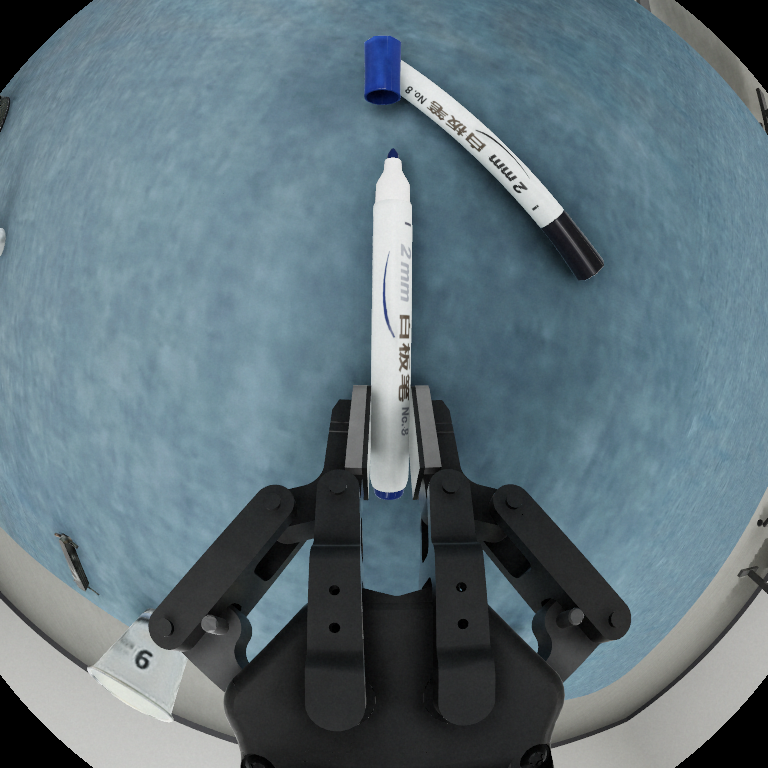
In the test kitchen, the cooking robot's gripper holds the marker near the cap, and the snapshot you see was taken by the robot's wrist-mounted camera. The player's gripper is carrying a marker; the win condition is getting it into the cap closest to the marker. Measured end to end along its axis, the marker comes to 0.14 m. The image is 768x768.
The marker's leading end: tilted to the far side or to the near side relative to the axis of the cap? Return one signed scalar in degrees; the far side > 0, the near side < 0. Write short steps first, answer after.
If it were straight, the marker would be seen about 69° from end-on
It's seen about 59° from end-on
Its rear end leans 69 - 59 = 10° to the near side, so its leading end points to the far side
Final answer: 10
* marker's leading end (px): (393, 149)
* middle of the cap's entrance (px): (382, 97)
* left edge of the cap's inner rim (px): (366, 97)
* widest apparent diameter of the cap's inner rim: 32 px
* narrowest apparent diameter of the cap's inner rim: 14 px
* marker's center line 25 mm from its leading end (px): (392, 203)
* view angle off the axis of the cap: 60°
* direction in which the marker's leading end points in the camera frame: [0.01, -0.99, -0.16]
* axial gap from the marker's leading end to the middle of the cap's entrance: 24.4 mm
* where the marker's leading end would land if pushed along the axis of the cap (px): (393, 99)
